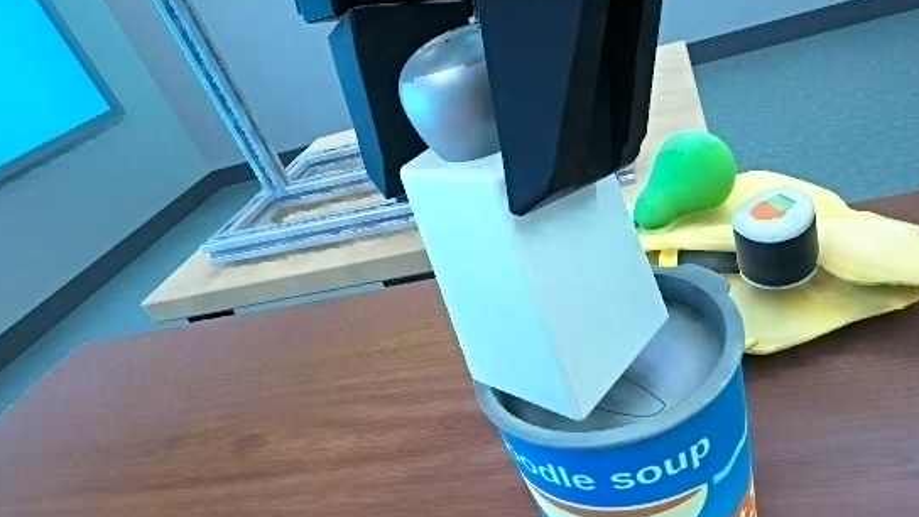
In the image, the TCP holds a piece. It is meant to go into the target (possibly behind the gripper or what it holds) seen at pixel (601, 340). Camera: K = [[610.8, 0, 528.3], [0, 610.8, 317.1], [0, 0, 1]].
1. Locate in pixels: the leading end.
(570, 350)

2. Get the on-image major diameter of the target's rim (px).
243

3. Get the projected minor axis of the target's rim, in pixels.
150

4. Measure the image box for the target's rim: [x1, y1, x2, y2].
[488, 272, 724, 429]

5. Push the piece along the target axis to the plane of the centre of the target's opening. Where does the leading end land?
(572, 357)

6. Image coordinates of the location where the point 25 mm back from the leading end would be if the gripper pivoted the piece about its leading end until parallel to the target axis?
(541, 263)

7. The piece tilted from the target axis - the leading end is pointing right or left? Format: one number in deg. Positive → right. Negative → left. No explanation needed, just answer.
1

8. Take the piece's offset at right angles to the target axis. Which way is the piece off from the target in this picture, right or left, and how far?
Left, 8 mm

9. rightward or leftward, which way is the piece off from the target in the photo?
leftward

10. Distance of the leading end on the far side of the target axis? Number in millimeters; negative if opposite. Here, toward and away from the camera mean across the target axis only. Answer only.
-3

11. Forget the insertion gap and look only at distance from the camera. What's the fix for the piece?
Move it away from the camera.

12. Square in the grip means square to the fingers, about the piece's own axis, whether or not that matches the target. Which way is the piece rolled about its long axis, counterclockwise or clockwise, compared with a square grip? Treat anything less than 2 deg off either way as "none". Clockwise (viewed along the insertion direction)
none
